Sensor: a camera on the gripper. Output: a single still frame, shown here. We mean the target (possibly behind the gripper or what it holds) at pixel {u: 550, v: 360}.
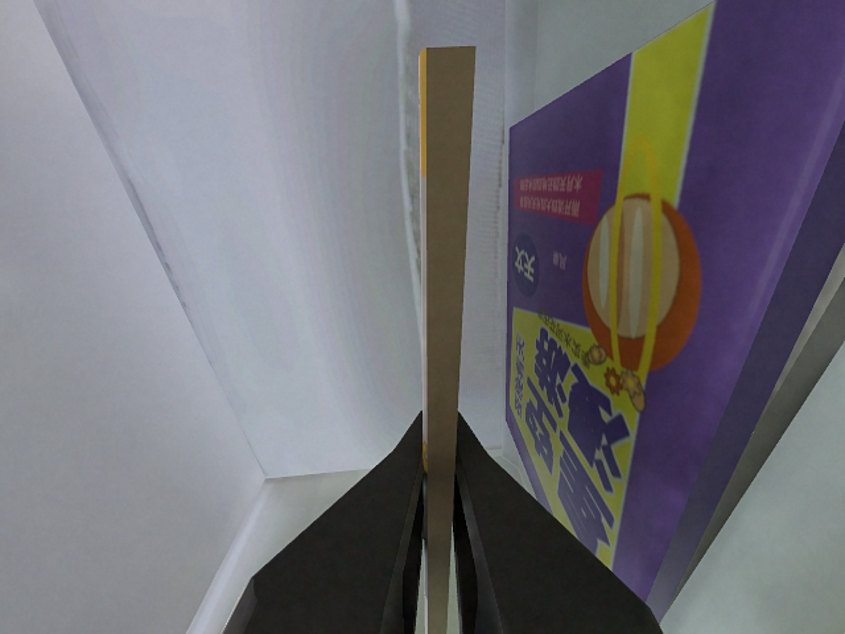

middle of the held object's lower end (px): x=447, y=378
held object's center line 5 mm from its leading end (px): x=437, y=377
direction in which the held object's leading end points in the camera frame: [1.00, 0.02, -0.06]
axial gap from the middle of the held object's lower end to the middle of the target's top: 0.049 m
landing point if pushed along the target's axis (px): x=542, y=368
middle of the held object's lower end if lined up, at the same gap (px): x=447, y=371
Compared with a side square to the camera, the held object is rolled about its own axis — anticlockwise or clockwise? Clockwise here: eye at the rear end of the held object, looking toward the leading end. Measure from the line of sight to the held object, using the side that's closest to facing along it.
clockwise
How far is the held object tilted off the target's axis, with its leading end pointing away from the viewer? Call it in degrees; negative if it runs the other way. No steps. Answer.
-1
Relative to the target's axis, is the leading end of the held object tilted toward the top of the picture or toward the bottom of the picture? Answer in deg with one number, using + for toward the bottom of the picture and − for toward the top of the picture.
7
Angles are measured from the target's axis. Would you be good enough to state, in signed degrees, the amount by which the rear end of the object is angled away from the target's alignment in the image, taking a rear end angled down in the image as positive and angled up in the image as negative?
-7°
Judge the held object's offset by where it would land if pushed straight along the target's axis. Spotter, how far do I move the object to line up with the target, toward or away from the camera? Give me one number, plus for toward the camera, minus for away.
+12 mm
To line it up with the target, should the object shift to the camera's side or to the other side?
the camera's side
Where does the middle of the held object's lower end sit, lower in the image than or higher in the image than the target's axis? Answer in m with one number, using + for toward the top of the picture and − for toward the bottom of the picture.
-0.003
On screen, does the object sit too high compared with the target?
No
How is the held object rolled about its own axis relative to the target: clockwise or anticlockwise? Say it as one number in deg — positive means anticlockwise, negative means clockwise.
1
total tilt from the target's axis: 7 degrees
